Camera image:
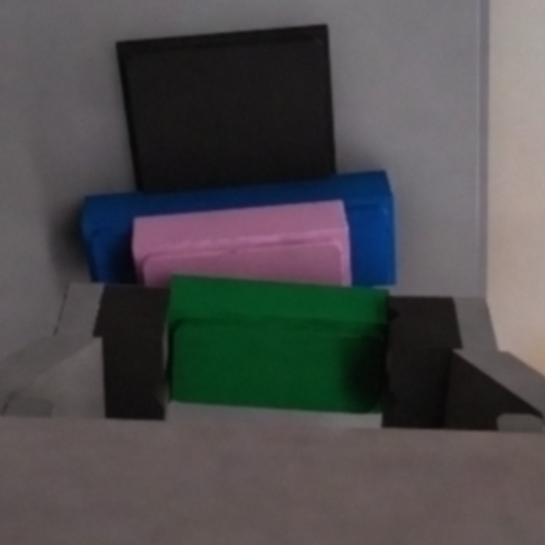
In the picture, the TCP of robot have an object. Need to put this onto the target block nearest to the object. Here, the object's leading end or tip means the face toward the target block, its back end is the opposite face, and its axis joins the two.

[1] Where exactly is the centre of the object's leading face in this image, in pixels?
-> [277, 327]

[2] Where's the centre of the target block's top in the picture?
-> [245, 291]

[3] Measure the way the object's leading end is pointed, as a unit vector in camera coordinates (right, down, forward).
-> [-0.01, -0.58, 0.82]

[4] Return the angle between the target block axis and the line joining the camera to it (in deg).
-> 29.5°

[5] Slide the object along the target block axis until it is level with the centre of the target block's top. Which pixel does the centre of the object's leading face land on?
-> [275, 312]

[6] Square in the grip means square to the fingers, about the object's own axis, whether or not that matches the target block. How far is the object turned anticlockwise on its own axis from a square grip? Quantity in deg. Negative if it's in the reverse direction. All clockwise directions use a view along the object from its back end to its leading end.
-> -2.1

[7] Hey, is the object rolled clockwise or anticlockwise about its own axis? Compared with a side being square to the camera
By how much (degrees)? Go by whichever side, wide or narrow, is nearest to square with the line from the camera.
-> clockwise, 2.4°

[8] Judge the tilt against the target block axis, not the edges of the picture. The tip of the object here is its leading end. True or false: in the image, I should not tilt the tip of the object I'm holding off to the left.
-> False

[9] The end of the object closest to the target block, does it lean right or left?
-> It leans right.

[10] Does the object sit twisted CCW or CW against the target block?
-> It sits twisted 7.8° CW.

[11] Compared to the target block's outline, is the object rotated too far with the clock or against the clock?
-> with

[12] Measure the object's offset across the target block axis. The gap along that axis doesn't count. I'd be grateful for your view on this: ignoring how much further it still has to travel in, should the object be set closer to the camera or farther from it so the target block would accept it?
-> closer

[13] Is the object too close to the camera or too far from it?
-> Too far

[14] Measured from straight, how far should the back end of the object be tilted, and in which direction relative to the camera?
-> 1.7°, toward the camera

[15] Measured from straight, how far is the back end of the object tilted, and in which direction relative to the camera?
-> 1.7°, away from the camera
